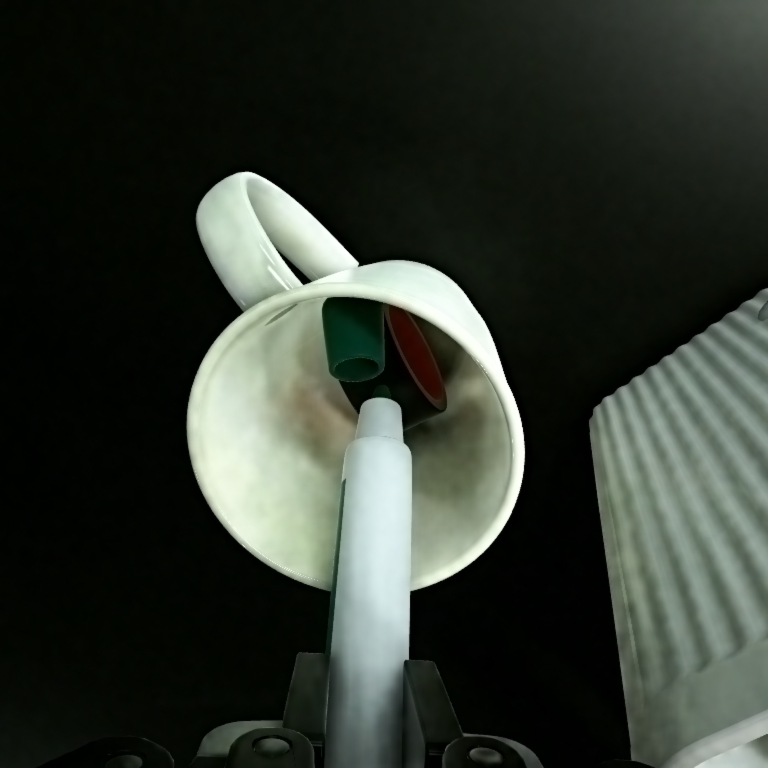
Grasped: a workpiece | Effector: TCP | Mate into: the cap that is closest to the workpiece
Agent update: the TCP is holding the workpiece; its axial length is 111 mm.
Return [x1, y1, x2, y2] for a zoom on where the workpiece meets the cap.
[280, 290, 520, 530]
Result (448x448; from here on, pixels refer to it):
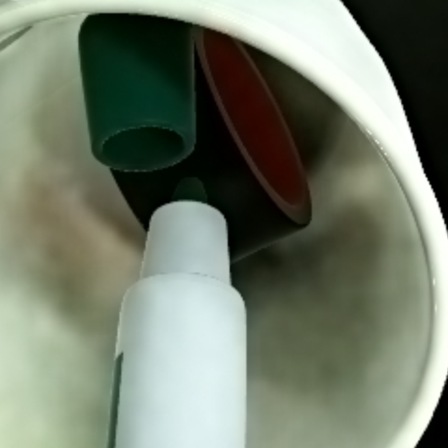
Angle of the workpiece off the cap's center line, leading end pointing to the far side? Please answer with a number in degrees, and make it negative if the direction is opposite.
9
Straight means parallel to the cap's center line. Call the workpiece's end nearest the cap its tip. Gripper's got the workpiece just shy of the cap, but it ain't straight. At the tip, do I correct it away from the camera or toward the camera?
Toward
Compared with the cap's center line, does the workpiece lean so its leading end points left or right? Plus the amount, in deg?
6° right
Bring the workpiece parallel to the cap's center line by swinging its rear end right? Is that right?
yes
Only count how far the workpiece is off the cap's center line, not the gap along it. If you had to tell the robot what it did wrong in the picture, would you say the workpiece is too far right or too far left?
I'd say it's too far right.
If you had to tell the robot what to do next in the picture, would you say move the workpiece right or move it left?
I'd say move it left.
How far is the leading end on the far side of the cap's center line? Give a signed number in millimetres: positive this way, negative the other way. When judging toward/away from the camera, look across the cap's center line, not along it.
-6.6
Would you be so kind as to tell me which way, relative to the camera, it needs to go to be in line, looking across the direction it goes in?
Away from the camera
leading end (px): (190, 181)
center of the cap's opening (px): (143, 148)
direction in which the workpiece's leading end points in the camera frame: [0.04, -0.80, 0.59]
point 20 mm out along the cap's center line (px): (148, 264)
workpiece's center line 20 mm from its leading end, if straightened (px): (198, 306)
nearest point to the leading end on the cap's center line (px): (145, 203)
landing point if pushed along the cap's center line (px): (187, 125)
